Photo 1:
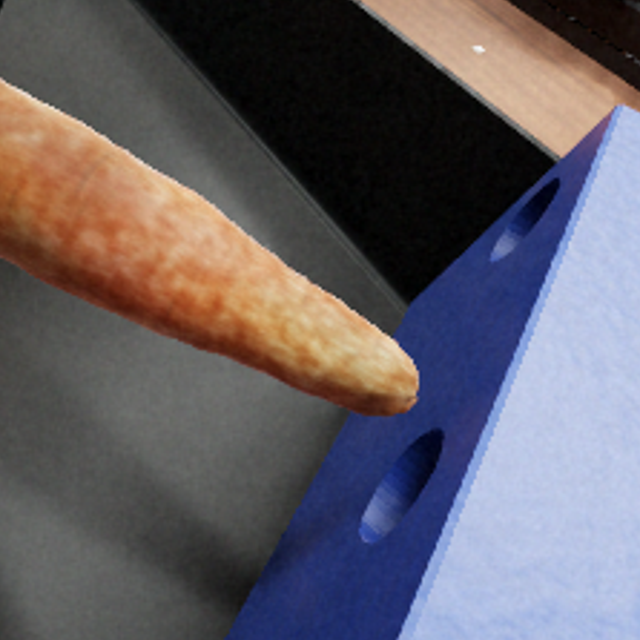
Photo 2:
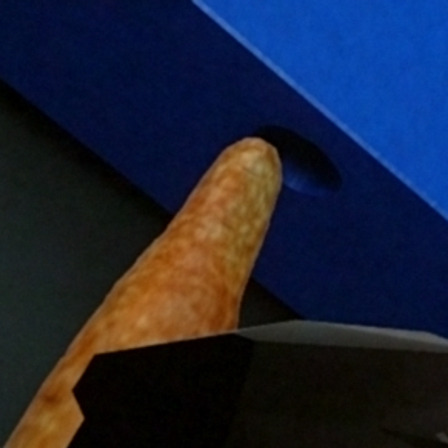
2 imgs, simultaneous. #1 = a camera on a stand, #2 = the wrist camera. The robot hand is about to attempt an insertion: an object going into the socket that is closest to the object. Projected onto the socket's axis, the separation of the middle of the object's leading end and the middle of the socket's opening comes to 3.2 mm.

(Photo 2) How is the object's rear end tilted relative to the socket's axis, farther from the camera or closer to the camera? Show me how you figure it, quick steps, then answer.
If it were straight, the object would be seen about 63° from end-on
It's seen about 69° from end-on
Its rear end leans 69 - 63 = 6° farther from the camera, so its leading end points closer to the camera
Answer: farther
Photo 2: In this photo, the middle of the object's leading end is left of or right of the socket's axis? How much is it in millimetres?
left, 4.5 mm
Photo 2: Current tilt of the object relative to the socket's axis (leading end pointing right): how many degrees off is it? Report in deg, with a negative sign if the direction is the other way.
-5
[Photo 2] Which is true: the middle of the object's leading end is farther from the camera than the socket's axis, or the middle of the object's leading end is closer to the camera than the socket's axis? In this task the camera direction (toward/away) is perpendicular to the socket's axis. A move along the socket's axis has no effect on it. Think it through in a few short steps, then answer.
Photo 2: leading end at [266, 140], socket at [294, 162]
Photo 1: leading end at [418, 400], socket at [400, 484]
Let g be the gap along the axis, d the offset away from photo 2's camera, and s the offset to the right in photo 2
s ≈ -4.5 mm
In photo 2 it looks -0.2 mm out along the axis: 0.89 g + 0.45 d + 0.01 s = -0.2
In photo 1 it looks -7.8 mm across the axis (down is positive): 0.67 d + 0.74 s = -7.8
Solving: g = 3.2 mm, d = -6.7 mm
Answer: closer
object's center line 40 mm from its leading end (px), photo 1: [79, 218]
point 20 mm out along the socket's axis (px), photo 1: [227, 354]
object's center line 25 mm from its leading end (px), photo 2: [174, 317]
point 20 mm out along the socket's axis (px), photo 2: [215, 285]
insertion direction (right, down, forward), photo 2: [0.52, -0.83, 0.19]
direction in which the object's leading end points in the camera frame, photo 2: [0.46, -0.89, 0.09]
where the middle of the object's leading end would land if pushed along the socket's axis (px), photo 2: [278, 121]
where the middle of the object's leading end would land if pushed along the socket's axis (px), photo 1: [449, 422]
